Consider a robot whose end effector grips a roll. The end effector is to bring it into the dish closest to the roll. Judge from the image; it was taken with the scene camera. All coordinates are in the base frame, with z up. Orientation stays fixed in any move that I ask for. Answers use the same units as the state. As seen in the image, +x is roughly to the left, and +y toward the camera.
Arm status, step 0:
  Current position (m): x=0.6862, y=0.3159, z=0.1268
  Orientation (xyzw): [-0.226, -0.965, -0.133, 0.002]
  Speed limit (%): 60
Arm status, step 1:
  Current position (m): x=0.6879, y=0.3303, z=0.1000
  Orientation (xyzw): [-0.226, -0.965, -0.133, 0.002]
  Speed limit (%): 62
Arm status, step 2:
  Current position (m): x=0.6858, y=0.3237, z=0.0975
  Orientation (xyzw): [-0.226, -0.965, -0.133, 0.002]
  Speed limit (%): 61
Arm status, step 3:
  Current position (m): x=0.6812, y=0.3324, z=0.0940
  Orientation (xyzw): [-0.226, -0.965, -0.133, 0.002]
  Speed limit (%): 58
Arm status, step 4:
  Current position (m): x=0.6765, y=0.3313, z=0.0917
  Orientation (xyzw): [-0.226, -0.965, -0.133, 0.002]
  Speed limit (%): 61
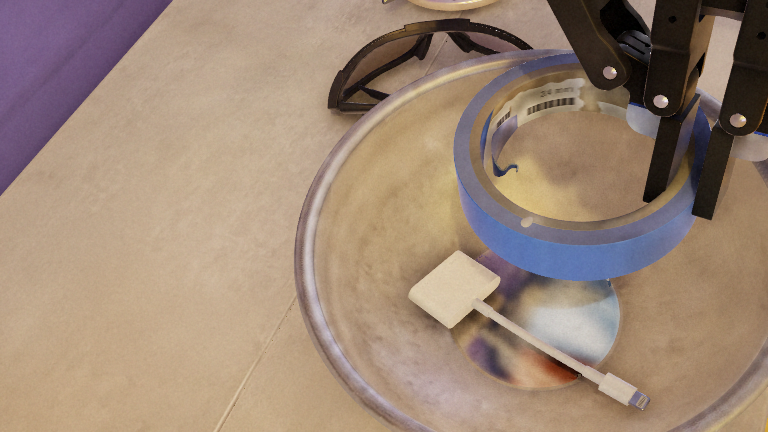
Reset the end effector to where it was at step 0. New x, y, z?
x=0.6862, y=0.3159, z=0.1268
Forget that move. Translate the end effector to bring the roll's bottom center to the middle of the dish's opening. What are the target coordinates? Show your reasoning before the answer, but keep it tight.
Now at x=0.6765, y=0.3313, z=0.0917
Move by x=0.0174, y=0.0204, z=-0.0012
x: 0.6765 + 0.0174 = 0.6939
y: 0.3313 + 0.0204 = 0.3517
z: 0.0917 - 0.0012 = 0.0905
Answer: x=0.6939, y=0.3517, z=0.0905
